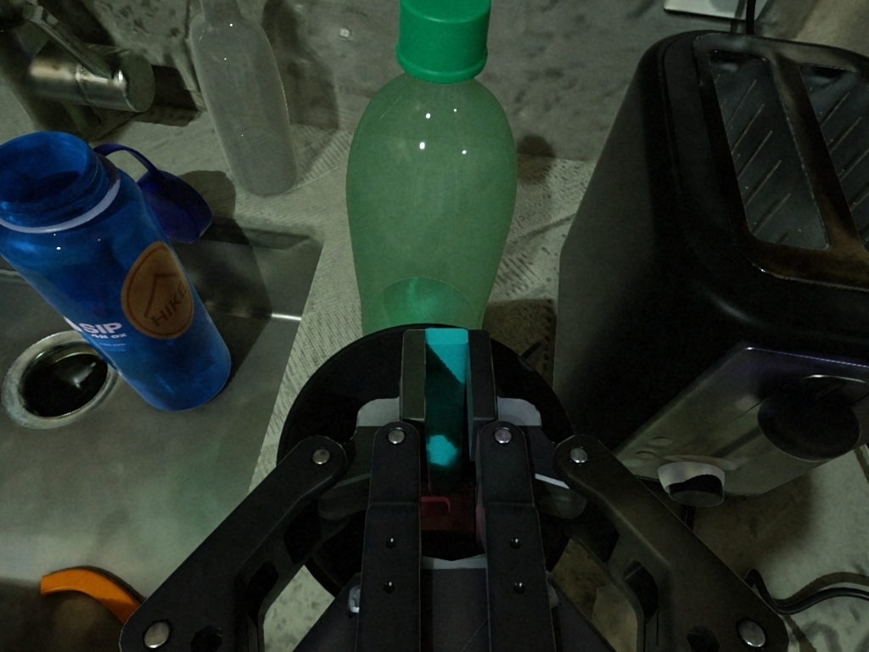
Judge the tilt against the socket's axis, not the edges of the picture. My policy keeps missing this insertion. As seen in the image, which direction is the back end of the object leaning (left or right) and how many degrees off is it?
Left, 3 degrees
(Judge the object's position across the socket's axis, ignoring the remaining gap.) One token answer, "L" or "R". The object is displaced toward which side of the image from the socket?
R
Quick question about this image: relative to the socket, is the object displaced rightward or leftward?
It's displaced rightward.
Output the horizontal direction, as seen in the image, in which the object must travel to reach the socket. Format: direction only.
left
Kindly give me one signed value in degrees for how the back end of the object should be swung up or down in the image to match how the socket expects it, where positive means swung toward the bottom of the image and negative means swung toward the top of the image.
+7°
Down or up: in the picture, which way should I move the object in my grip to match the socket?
down
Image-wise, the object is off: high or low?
High
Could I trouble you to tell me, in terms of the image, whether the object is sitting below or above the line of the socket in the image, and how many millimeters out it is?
Above, 3 mm
